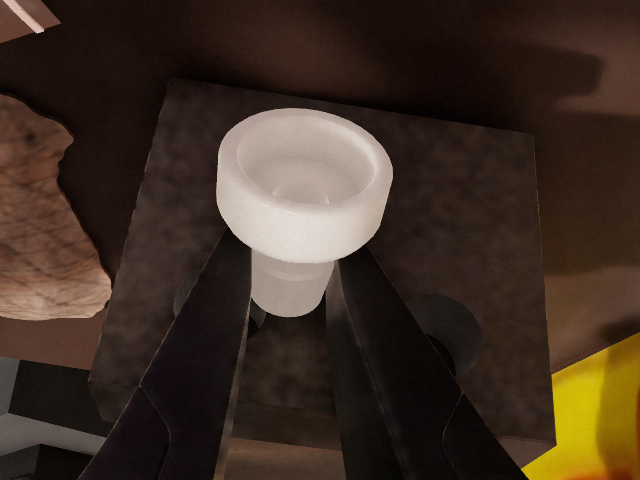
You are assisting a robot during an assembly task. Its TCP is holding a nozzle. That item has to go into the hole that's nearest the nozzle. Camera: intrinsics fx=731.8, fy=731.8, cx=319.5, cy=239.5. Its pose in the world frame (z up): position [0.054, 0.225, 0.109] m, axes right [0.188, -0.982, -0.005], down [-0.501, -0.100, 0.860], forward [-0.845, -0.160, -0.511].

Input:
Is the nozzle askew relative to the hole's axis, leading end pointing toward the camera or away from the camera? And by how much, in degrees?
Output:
Toward, 15.5°

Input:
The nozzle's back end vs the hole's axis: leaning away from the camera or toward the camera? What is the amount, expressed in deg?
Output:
Away, 15.5°

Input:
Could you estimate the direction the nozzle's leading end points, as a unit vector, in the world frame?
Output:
[-0.96, -0.04, 0.27]

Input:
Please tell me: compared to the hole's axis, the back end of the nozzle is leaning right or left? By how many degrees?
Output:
Right, 0.1°

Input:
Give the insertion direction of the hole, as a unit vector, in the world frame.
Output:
[-1.00, -0.06, 0.00]

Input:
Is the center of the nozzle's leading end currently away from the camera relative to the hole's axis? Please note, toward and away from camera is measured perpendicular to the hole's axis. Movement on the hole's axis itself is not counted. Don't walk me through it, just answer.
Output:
No

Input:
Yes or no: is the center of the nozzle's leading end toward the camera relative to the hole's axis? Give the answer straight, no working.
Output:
Yes

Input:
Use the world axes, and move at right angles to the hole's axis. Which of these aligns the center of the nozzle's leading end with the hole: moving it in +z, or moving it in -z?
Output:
-z

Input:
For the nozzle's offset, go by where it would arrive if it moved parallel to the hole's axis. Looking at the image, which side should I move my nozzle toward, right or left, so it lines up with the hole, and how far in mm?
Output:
Left, 11 mm
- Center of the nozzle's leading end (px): x=285, y=291
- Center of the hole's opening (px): x=220, y=304
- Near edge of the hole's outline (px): x=214, y=347
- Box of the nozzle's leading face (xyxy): [248, 264, 322, 320]
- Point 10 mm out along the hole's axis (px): x=221, y=278
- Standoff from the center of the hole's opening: 11 mm
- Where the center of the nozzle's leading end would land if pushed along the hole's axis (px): x=280, y=317
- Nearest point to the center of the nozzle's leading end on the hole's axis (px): x=221, y=277
